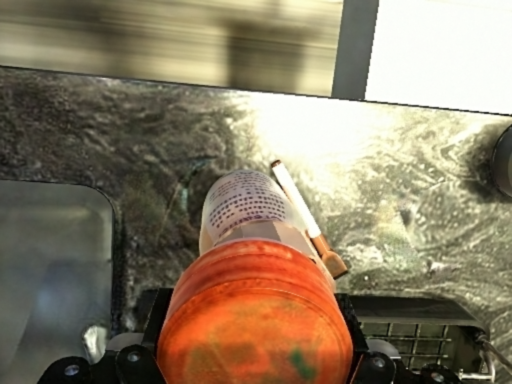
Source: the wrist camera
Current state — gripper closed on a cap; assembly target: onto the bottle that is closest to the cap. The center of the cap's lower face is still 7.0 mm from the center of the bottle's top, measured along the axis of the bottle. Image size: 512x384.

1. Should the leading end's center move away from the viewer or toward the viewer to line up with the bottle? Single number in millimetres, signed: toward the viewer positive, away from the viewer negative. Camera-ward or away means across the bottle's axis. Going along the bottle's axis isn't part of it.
-9.7
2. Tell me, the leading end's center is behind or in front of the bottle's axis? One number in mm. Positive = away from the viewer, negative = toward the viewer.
-9.7
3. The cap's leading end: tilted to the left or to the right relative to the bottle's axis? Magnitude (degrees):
right, 5°
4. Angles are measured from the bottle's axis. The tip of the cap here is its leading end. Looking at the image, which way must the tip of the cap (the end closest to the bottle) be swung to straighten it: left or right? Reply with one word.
left
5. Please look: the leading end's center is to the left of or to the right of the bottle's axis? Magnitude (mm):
left, 8.1 mm
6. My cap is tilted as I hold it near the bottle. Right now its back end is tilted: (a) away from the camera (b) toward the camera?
a
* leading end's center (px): (252, 302)
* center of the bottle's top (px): (271, 308)
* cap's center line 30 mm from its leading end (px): (254, 351)
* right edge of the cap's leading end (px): (325, 289)
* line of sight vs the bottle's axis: 31°
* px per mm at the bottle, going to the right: 2.1
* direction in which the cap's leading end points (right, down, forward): [-0.03, -0.37, 0.93]
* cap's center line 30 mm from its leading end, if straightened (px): (259, 342)
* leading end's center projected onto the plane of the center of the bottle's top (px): (250, 294)
